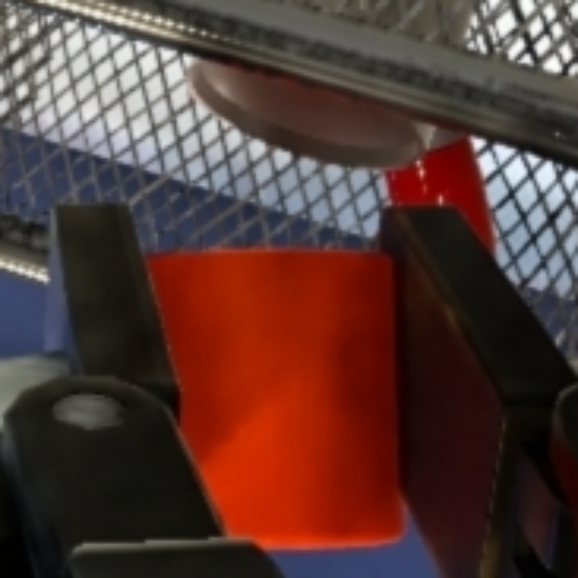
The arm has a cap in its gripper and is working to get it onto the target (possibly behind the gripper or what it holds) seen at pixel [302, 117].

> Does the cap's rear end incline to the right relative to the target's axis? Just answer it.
yes
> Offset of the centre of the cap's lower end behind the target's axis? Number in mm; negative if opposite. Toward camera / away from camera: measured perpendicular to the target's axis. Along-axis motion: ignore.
-0.3
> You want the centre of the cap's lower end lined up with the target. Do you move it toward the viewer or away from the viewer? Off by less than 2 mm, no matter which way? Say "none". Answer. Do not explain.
none
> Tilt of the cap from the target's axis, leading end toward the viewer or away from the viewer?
toward
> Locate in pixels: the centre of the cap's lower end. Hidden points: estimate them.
(247, 261)
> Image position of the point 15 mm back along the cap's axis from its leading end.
(252, 425)
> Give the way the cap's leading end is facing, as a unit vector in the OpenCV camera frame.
[0.00, -0.99, 0.13]
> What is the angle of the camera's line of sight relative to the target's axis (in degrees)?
70°
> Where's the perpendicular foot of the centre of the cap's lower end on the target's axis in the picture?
(250, 263)
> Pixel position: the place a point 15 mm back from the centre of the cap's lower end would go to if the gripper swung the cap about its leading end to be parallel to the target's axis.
(193, 412)
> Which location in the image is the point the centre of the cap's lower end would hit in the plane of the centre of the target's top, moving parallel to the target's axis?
(300, 115)
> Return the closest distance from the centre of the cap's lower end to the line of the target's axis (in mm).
0.4 mm
